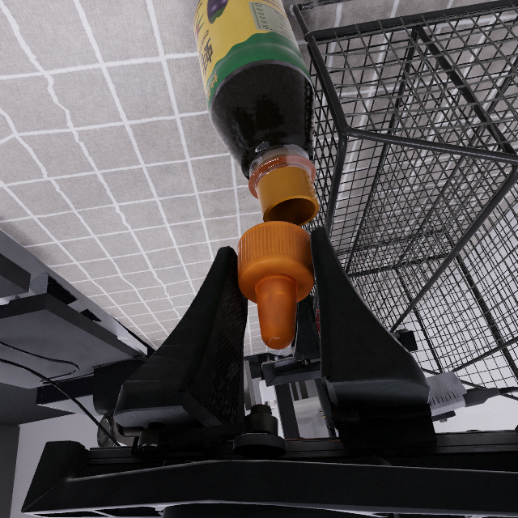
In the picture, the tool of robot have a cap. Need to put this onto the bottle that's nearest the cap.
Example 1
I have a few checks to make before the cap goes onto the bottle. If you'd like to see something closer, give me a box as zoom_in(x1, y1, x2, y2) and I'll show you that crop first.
zoom_in(150, 140, 420, 410)
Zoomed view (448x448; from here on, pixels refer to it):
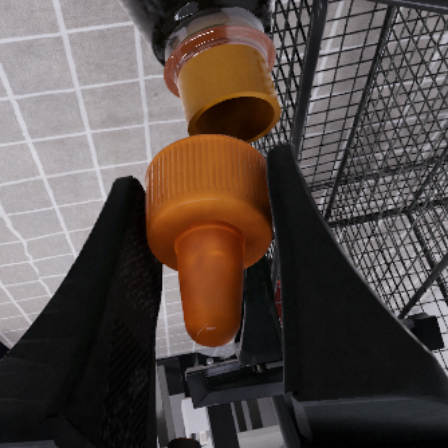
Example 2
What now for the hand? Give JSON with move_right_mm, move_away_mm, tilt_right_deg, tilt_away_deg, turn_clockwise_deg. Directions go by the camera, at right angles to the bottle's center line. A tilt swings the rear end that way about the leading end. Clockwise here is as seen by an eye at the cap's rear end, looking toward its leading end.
{"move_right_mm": 10.4, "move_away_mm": -0.6, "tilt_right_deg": 7, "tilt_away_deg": 17, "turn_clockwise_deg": 0}
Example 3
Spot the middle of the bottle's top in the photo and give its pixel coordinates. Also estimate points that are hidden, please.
(234, 122)
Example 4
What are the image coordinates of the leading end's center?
(207, 180)
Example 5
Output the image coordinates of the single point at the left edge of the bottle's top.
(188, 134)
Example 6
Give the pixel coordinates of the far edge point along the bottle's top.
(239, 146)
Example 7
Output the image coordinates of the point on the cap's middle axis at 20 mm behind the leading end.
(210, 241)
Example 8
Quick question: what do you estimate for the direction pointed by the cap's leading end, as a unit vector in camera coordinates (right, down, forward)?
[0.00, -0.73, 0.69]
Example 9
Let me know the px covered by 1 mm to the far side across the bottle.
2.1
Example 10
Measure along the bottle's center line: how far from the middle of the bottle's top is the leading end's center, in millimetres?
15 mm
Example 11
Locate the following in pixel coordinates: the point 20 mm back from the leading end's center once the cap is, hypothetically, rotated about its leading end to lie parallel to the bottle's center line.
(224, 251)
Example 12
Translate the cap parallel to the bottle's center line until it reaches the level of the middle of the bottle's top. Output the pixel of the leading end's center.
(196, 133)
